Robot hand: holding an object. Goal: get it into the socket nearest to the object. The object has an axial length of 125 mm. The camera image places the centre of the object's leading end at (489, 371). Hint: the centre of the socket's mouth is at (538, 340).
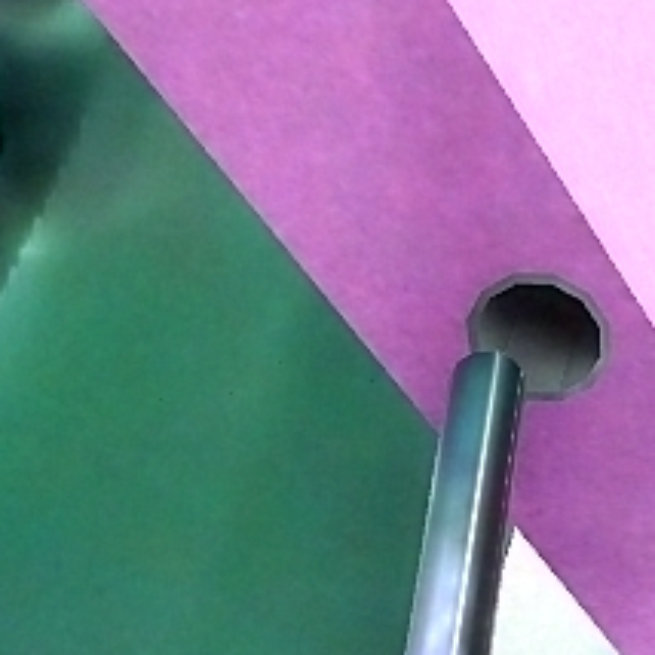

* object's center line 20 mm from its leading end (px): (457, 594)
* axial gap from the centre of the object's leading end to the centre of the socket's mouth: 2.2 mm
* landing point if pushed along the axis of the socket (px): (496, 349)
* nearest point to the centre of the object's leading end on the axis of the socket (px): (531, 362)
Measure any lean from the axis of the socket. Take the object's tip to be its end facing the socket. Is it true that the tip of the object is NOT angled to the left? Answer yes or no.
no
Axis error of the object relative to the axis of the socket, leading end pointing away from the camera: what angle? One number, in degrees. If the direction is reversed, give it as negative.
+1
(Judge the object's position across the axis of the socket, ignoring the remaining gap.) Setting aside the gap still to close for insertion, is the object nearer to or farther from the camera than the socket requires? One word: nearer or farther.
farther
